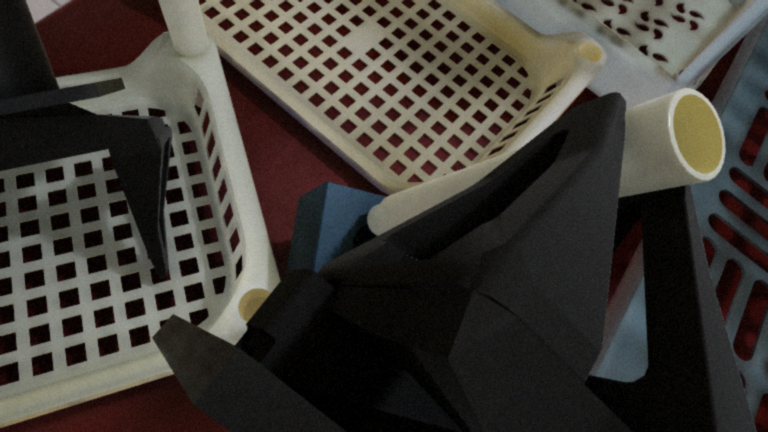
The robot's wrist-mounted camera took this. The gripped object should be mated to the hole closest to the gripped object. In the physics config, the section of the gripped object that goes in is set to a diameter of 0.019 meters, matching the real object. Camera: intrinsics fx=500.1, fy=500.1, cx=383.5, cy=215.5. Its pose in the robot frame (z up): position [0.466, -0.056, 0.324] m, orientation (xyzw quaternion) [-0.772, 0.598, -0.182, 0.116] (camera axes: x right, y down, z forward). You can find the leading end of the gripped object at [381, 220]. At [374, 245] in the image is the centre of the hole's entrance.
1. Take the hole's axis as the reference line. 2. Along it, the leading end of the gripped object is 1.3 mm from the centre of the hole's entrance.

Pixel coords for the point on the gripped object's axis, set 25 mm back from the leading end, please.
[409, 212]
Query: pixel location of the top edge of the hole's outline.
[368, 223]
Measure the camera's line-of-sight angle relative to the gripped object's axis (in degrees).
28.6
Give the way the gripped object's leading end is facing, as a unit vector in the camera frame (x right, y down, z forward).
[-0.47, 0.13, 0.87]
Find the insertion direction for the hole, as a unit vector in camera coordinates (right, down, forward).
[-0.46, 0.14, 0.88]
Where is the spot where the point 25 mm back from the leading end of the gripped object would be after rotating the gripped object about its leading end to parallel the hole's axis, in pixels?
[409, 212]
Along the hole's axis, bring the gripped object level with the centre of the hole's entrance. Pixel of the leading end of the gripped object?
[380, 220]
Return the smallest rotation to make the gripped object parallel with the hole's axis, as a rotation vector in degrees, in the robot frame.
[-1, 0, 0]
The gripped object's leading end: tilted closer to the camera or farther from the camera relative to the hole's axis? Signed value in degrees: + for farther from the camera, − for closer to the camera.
-0.5
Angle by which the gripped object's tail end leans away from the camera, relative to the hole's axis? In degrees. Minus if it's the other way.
0.5
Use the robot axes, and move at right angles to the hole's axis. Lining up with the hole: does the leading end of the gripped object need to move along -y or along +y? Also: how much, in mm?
0.0 mm
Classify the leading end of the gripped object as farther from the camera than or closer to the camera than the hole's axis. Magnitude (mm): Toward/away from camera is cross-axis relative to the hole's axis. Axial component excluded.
6.2 mm farther
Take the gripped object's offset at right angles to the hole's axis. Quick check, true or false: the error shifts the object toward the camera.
False
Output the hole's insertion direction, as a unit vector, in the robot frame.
[0.15, 0.37, -0.92]
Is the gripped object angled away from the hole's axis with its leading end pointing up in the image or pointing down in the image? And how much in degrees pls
0.5° up
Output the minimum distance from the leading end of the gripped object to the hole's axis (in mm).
12.1
